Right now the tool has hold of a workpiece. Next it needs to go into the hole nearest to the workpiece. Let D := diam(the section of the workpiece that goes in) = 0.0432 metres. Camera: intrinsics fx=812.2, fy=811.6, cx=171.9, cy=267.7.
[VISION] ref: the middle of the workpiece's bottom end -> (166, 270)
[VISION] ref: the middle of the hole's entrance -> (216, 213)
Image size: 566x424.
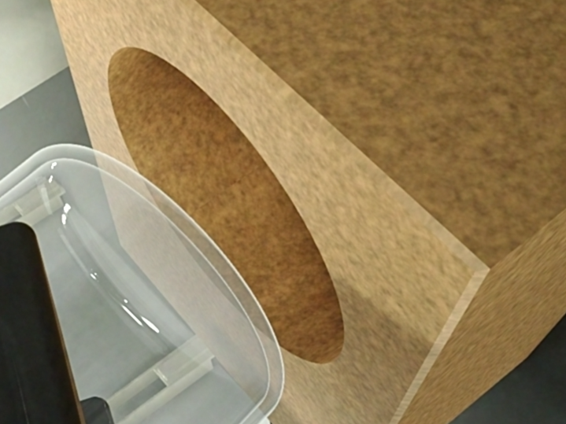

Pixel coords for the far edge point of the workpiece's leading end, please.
(132, 295)

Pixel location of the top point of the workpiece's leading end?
(57, 147)

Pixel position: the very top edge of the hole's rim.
(109, 62)

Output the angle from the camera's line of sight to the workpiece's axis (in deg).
72.0

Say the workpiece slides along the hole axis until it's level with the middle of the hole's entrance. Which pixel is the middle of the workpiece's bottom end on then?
(210, 239)

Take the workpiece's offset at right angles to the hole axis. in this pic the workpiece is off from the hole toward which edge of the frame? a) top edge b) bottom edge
b

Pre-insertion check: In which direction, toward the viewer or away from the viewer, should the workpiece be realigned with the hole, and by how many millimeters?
Toward the viewer, 8.3 mm

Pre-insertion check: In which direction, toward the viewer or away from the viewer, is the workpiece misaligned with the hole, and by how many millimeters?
Away from the viewer, 8.3 mm

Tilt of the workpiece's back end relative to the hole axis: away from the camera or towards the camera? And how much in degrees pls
6.2° towards

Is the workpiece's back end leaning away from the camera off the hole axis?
no

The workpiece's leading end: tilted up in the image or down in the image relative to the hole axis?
up

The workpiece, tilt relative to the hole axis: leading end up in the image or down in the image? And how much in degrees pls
6.7° up
